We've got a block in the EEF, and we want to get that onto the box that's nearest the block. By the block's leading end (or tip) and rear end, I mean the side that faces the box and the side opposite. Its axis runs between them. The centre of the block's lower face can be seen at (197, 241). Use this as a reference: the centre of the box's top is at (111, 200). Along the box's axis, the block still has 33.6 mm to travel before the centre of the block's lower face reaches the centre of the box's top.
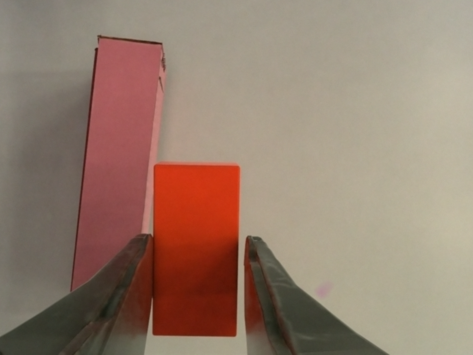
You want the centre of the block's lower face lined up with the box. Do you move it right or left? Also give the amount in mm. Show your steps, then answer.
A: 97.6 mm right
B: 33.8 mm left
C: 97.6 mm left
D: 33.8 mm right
Leading end at (197, 241), box at (111, 200)
Gap along the axis ≈ 33.6 mm
Pushed straight on, it lands at (199, 225)
Its miss has a component of 88.2 px right
Scale that way ≈ 2.61 px/mm
Offset = 88.2 / 2.61 = 33.8 mm
Answer: B
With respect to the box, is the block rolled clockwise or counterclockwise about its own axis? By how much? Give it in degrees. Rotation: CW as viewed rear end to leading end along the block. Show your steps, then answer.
Across its leading end, its midline runs from (158, 240) to (236, 241)
Matched to the box, that would run from (158, 236) to (236, 245)
So it's rolled about 5° counterclockwise
Answer: counterclockwise, 5°
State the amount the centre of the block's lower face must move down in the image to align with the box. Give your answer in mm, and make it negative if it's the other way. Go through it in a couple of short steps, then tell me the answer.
Leading end at (197, 241), box at (111, 200)
Gap along the axis ≈ 33.6 mm
Pushed straight on, it lands at (199, 225)
Its miss has a component of 25.4 px down in the image
Scale that way ≈ 2.61 px/mm
Offset = 25.4 / 2.61 = 9.7 mm
Answer: -9.7
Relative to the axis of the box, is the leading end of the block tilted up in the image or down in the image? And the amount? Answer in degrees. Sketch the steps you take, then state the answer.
Leading end at (197, 241)
10 mm back along its center line: (196, 249)
If it were straight, that would be at (196, 247)
The difference has a component of 1.9 px down in the image
At about 3.4 px/mm, that's 1.9 / 3.4 = 0.6 mm
Its rear end leans asin(0.6 / 10) = 3° that way, so its leading end points up in the image
Answer: up, 3°
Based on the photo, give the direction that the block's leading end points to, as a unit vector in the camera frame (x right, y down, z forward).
[0.00, -0.07, 1.00]
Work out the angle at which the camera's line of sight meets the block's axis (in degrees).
14°
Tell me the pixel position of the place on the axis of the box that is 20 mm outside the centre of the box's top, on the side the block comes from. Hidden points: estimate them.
(99, 205)
